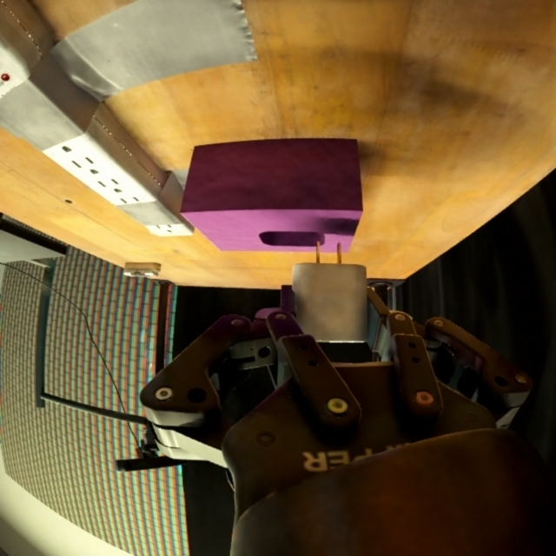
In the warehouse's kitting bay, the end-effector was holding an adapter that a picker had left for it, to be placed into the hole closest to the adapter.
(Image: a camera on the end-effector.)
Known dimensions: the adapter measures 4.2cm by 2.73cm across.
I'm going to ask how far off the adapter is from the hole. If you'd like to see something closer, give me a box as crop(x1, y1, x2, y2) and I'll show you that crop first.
crop(180, 90, 500, 410)
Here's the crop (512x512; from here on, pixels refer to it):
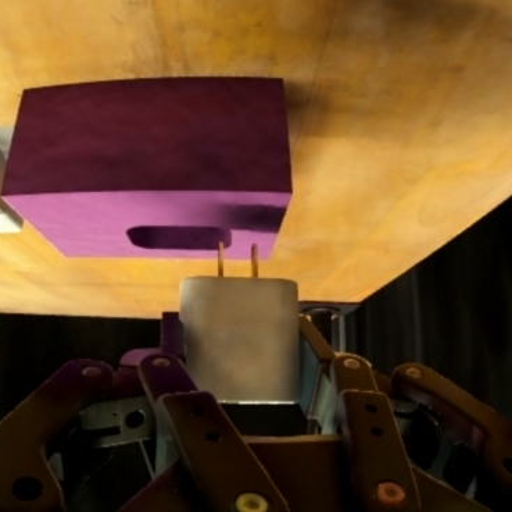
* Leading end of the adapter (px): (237, 243)
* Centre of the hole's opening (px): (179, 238)
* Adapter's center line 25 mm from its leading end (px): (237, 310)
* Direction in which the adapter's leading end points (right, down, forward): [0.04, -0.98, 0.20]
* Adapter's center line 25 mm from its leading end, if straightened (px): (236, 310)
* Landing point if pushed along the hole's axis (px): (237, 215)
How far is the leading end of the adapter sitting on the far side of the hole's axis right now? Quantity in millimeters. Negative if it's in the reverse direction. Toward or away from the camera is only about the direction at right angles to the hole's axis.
-28
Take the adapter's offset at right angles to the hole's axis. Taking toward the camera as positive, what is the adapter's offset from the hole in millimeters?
28 mm
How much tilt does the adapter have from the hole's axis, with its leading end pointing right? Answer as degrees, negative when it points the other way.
-0.9
